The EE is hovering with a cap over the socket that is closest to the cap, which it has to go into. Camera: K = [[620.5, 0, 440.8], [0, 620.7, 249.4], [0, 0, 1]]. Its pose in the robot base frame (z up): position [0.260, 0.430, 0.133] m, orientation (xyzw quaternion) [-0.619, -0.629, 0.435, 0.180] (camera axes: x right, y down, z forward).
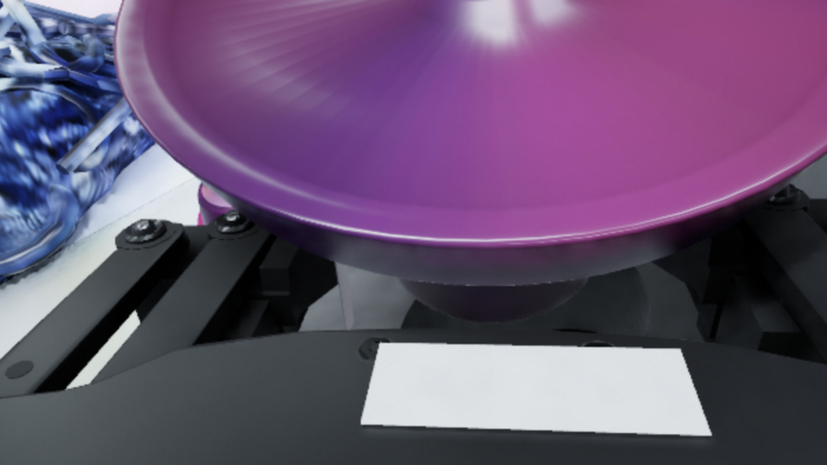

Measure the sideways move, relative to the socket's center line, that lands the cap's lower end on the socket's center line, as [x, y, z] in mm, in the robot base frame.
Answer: [0.5, -0.4, 0.0]

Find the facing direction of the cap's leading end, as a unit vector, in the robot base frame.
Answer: [-0.23, -0.28, -0.93]

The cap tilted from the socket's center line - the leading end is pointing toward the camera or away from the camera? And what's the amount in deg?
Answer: 18 deg away

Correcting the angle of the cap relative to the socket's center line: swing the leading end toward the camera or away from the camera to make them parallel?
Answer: toward

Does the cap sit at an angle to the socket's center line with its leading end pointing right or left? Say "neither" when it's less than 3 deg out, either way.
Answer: left

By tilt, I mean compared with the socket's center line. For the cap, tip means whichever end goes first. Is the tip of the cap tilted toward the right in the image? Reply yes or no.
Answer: no

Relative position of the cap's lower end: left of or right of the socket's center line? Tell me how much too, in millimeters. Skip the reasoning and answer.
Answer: 0.6 mm right

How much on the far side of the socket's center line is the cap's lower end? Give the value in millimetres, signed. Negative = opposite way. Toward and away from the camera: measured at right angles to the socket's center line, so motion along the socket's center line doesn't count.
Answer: 0.3

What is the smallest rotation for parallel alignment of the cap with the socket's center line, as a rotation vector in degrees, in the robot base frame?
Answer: [16, -14, 0]
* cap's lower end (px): [491, 230]
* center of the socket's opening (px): [517, 315]
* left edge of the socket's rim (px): [397, 354]
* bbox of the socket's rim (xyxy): [397, 236, 650, 422]
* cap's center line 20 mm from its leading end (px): [490, 139]
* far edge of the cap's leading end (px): [472, 155]
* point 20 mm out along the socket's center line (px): [487, 229]
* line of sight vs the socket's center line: 48 deg
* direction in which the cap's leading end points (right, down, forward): [0.07, 0.61, 0.79]
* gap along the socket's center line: 19.4 mm
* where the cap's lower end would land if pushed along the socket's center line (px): [519, 313]
